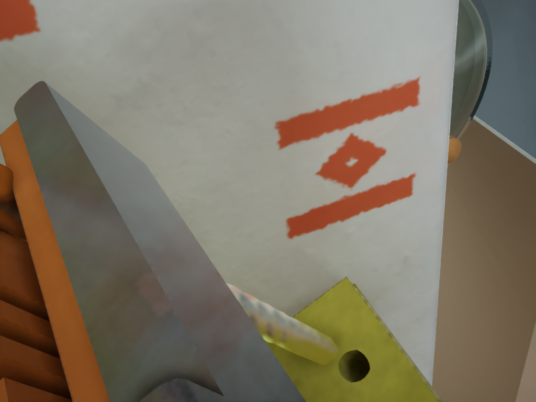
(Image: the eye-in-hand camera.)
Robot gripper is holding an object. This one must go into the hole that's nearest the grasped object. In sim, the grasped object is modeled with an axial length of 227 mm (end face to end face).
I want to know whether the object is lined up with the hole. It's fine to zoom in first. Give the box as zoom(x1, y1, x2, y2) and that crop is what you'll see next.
zoom(250, 272, 380, 402)
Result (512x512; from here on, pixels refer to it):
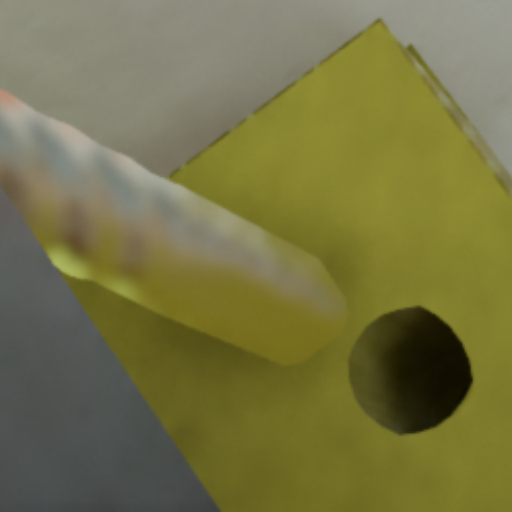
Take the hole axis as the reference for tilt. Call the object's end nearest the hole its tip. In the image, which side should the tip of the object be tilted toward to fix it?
Left
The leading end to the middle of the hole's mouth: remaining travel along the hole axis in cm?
Can't tell exactly from nearly end-on: roughly 1.10 to 2.80 cm. A side view would settle it.
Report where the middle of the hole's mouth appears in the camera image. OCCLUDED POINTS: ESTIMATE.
(409, 369)
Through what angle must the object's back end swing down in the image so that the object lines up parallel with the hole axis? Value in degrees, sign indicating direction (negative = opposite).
+1
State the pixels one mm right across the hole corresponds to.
16.3
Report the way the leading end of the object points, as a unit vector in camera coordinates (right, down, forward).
[0.39, 0.35, 0.85]
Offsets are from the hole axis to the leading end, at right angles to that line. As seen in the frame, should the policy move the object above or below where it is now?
Below
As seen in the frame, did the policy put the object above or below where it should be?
Above
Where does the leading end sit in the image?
(300, 310)
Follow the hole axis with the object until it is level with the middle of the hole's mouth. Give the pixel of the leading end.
(375, 354)
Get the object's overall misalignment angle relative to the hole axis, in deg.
5 degrees
